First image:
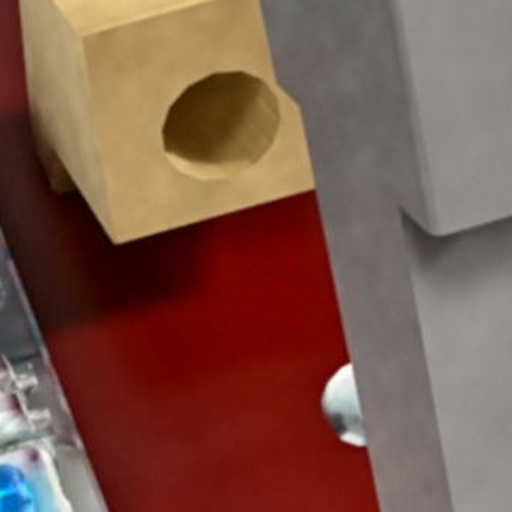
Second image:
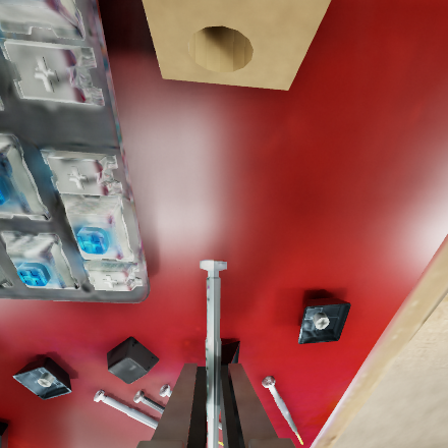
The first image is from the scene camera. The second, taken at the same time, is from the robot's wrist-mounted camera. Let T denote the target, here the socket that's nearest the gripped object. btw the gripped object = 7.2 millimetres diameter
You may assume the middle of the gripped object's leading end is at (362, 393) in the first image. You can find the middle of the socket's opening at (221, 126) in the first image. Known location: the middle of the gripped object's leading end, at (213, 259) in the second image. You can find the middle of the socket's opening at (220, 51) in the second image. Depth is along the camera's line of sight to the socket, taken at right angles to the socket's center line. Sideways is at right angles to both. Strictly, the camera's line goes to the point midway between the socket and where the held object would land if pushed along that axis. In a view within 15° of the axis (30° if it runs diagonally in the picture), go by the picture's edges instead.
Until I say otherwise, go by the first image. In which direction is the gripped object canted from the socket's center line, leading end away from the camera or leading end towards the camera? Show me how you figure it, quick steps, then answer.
Leading end at (362, 393)
10 mm back along its center line: (415, 460)
If it were straight, that would be at (416, 465)
The difference has a component of 4.5 px towards the camera
At about 10.13 px/mm, that's 4.5 / 10.13 = 0.4 mm
Its tail end leans asin(0.4 / 10) = 2° that way, so its leading end points away from the camera
Answer: away

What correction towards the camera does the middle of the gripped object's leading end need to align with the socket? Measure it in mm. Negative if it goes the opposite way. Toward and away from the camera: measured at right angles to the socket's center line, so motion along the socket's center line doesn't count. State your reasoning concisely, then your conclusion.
The first image: leading end at (362, 393), socket at (221, 126)
The second image: leading end at (213, 259), socket at (220, 51)
Let g be the gap along the axis, d the offset away from the first image's camera, and s the offset to the right in the first image
s ≈ -4.4 mm
In the first image it looks 23.6 mm out along the axis: 0.54 g + 0.84 d + 0.02 s = 23.6
In the second image it looks 32.4 mm out along the axis: 0.9 g + 0.39 d - 0.17 s = 32.4
Solving: g = 31.8 mm, d = 7.8 mm
Answer: 7.8

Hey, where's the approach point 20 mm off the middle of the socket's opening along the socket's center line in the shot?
(304, 229)

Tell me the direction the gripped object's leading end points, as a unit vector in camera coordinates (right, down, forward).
[-0.11, -0.43, 0.90]

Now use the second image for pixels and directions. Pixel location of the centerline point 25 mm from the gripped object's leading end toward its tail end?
(212, 353)

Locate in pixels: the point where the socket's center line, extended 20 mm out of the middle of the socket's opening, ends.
(218, 196)

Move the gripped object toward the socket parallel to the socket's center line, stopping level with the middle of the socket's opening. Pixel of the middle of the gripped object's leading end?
(215, 82)

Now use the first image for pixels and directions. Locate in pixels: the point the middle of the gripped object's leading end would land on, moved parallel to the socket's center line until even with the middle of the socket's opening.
(225, 210)

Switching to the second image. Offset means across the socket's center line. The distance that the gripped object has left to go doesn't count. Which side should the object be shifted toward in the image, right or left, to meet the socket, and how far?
Right, 0.9 mm

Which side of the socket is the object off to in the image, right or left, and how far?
Left, 0.9 mm
